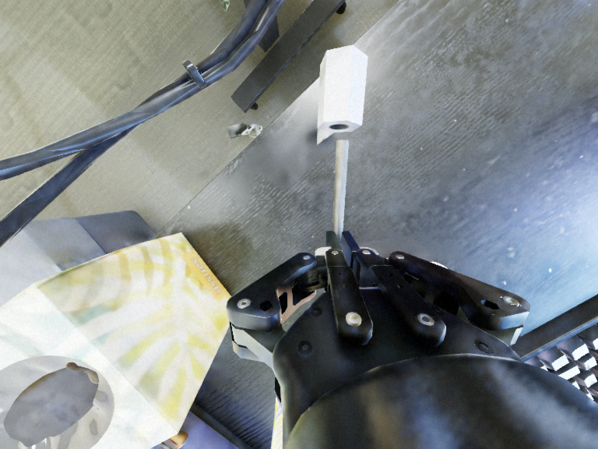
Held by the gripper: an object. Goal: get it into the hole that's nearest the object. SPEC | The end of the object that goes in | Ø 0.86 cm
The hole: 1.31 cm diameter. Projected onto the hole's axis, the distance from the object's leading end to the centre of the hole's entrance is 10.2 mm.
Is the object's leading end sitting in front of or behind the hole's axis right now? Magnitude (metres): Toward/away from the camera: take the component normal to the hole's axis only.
Hard to tell from this view: somewhere between 0.009 m in front and 0.002 m behind. I'd look again from closer, or from another side.
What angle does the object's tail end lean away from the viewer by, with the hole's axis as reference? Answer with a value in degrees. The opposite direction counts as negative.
9
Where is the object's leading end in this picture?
(342, 140)
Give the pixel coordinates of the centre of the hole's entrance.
(338, 127)
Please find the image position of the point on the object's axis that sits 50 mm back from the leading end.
(338, 207)
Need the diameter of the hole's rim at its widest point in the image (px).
18 px
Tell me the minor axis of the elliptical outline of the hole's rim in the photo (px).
5 px
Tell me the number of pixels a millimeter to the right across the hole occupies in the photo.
1.4
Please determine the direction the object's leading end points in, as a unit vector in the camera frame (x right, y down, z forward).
[-0.01, -0.94, -0.35]
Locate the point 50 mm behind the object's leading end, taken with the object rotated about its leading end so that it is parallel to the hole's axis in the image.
(337, 209)
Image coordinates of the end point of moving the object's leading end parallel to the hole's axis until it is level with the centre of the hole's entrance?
(343, 125)
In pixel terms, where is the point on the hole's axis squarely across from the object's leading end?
(337, 141)
